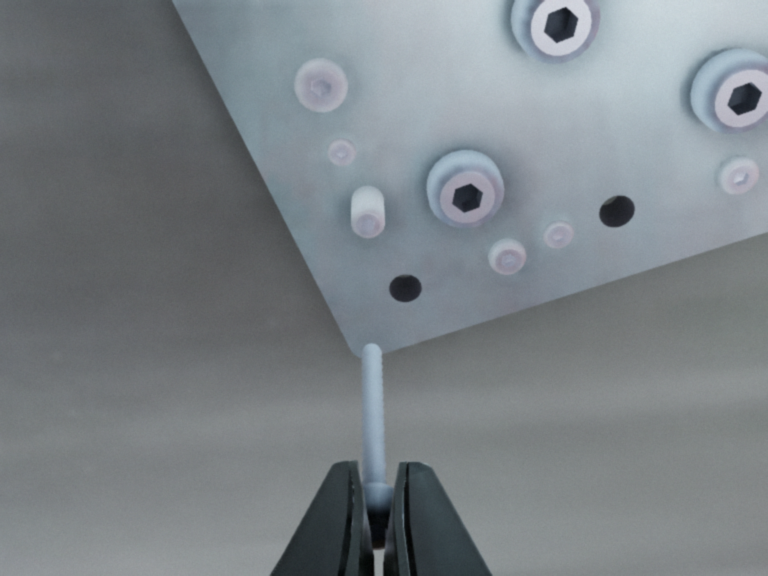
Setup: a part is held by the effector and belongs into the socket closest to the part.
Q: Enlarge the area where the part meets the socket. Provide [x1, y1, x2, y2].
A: [230, 220, 490, 480]
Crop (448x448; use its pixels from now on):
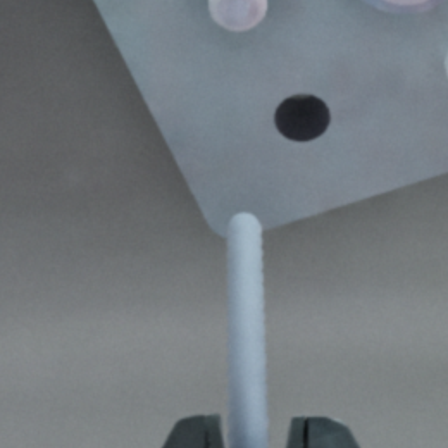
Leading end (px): (244, 224)

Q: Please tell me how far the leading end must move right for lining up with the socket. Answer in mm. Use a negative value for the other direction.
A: 6.5

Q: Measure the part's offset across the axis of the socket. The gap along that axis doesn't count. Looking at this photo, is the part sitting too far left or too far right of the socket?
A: It's sitting too far left.
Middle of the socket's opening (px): (302, 118)

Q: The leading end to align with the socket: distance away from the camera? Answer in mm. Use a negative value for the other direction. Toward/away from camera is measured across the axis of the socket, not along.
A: -3.2

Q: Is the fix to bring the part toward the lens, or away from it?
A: Toward the lens, 3.2 mm.
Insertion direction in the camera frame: [-0.02, -0.52, 0.85]
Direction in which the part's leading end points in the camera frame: [-0.03, -0.51, 0.86]
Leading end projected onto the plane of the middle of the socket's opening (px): (242, 146)
